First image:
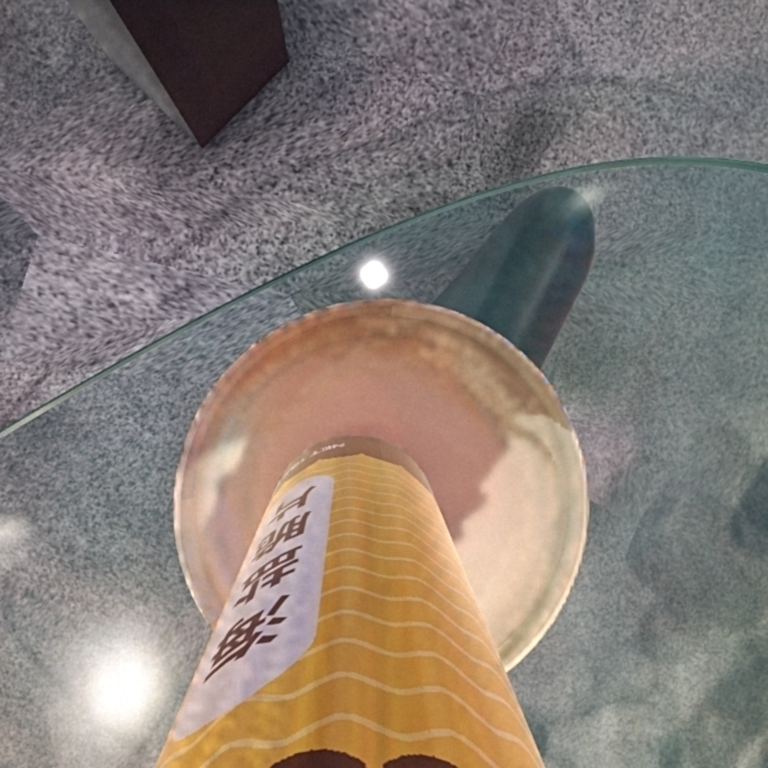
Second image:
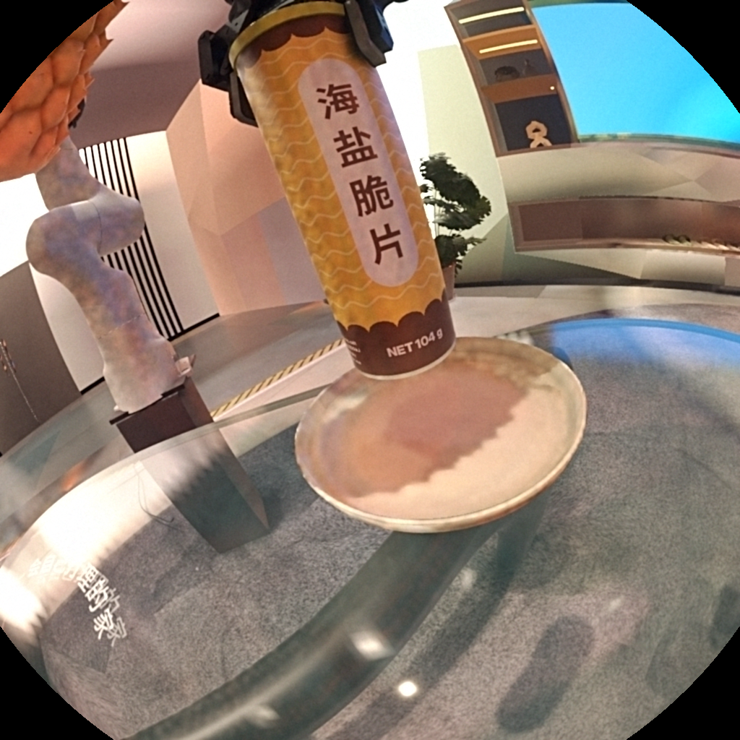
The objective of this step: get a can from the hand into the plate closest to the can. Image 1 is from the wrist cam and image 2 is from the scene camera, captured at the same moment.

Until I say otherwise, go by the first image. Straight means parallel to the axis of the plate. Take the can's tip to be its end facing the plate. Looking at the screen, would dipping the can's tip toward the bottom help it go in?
Yes
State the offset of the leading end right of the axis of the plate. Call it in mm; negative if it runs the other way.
-15
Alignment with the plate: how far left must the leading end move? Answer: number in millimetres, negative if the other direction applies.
-15
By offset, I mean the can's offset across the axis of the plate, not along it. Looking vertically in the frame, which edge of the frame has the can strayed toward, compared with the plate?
The top edge
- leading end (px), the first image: (353, 515)
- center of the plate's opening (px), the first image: (385, 506)
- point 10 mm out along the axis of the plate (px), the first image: (386, 511)
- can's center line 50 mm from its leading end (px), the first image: (352, 566)
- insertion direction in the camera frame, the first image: [-0.05, 0.01, 1.00]
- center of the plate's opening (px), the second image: (435, 396)
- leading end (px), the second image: (403, 346)
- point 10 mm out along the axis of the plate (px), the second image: (433, 384)
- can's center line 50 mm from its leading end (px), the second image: (381, 273)
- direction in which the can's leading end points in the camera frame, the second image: [0.31, 0.79, 0.53]
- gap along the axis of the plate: 37 mm
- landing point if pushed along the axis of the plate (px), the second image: (415, 394)
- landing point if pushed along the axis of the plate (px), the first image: (353, 498)
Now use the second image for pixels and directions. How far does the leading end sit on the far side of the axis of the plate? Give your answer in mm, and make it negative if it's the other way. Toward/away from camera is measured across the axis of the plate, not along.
8
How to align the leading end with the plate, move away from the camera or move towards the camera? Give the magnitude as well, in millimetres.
towards, 8 mm
